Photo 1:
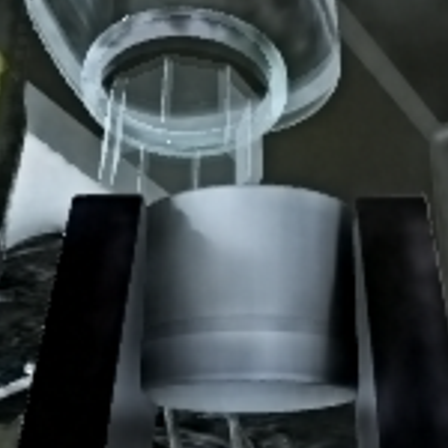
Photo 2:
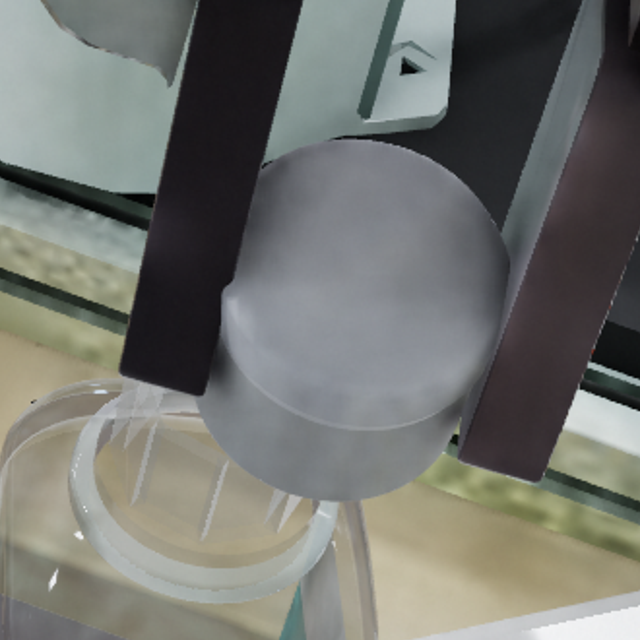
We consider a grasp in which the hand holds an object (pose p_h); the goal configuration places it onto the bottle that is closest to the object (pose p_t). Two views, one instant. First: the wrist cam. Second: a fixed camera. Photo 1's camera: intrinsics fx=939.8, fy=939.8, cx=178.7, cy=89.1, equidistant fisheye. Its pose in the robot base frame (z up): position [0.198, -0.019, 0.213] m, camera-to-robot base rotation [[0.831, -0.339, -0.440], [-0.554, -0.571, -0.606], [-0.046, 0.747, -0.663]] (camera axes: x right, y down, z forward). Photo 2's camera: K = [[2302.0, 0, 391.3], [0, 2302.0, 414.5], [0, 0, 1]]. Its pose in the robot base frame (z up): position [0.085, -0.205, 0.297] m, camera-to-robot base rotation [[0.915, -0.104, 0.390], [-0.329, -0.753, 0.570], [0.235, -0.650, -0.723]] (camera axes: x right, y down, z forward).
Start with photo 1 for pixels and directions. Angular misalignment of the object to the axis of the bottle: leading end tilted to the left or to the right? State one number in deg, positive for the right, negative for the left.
-1

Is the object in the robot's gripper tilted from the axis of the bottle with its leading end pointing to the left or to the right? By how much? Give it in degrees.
Left, 1 deg

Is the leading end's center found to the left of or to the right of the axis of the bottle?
Right

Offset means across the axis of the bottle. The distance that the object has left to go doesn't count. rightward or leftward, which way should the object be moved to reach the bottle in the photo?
leftward

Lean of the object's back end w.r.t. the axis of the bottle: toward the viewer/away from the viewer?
Away

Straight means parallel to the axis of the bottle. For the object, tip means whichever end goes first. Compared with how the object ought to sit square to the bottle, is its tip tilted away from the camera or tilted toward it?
Toward it
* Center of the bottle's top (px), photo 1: (178, 182)
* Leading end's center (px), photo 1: (247, 222)
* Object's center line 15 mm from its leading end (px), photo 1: (247, 361)
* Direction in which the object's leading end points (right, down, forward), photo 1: [0.02, -0.89, 0.45]
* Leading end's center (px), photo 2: (327, 378)
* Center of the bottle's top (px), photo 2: (232, 386)
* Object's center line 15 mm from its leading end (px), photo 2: (359, 289)
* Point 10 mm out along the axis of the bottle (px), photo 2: (255, 306)
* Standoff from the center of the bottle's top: 5 mm
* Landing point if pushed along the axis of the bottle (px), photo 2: (314, 416)
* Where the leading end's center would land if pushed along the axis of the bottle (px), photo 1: (247, 184)
